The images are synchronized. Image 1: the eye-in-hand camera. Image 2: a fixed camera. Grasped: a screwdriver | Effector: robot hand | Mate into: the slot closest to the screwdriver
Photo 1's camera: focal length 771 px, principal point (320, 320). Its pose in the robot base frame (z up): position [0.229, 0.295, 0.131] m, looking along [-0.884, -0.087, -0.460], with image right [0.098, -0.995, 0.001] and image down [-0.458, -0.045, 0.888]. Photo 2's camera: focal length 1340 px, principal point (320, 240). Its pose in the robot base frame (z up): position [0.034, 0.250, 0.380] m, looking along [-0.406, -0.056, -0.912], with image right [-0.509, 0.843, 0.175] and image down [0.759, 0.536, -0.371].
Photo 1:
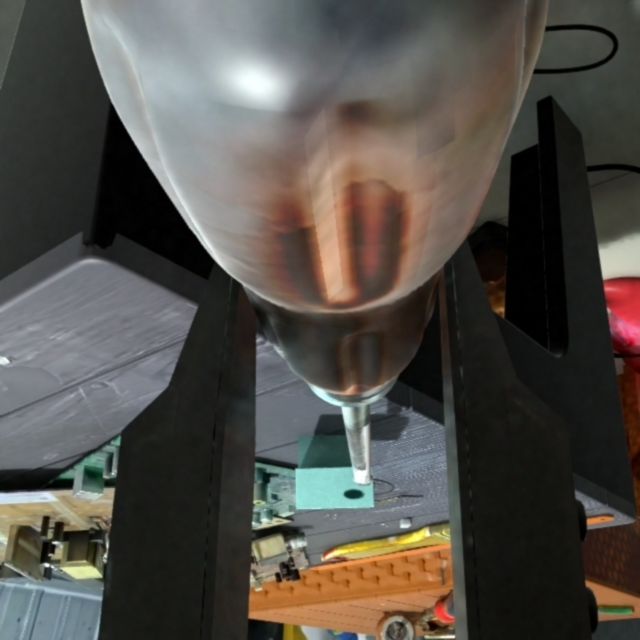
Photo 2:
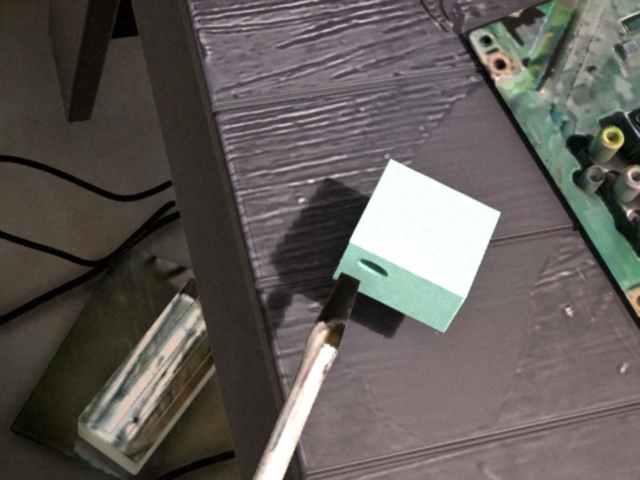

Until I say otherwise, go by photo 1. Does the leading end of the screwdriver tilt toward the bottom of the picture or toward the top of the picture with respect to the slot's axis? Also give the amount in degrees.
6° down
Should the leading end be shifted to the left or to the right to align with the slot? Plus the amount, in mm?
4 mm left
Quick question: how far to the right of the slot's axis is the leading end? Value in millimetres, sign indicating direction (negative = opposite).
+4
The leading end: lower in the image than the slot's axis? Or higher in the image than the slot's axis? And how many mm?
4 mm higher
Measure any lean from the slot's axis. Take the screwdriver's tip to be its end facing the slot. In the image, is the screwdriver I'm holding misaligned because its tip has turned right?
Yes
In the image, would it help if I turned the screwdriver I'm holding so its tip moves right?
No
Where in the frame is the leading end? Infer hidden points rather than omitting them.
(363, 484)
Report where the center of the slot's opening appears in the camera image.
(354, 494)
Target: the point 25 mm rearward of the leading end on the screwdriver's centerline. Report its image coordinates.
(362, 478)
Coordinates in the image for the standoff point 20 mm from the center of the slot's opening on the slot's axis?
(355, 494)
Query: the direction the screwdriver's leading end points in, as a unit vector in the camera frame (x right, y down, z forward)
[0.06, 0.31, 0.95]
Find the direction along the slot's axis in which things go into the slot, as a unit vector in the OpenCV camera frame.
[0.01, 0.21, 0.98]
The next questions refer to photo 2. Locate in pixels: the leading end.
(350, 276)
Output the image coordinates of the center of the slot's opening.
(372, 267)
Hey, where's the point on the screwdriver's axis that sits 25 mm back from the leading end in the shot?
(321, 349)
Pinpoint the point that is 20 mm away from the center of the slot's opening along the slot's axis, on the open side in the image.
(347, 319)
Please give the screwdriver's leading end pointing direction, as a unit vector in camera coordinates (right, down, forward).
[0.33, -0.77, 0.55]
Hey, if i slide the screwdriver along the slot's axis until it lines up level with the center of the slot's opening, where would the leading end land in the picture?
(354, 269)
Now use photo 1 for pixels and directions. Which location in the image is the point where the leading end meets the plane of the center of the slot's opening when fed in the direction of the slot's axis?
(363, 484)
